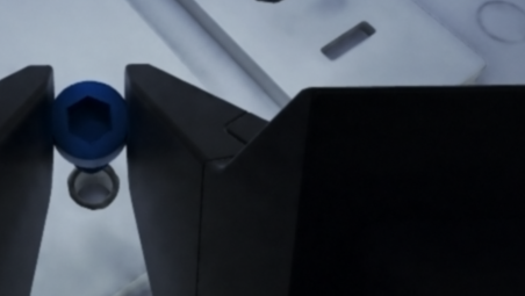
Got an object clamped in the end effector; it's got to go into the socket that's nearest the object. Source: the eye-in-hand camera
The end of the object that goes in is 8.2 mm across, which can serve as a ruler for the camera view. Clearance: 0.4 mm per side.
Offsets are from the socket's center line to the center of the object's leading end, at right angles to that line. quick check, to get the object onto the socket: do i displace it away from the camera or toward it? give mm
away from the camera, 6.3 mm

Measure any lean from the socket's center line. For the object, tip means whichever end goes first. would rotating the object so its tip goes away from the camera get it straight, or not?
no

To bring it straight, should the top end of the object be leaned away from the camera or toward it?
Lean it 15 degrees away from the camera.

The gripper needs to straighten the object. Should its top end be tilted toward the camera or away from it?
away
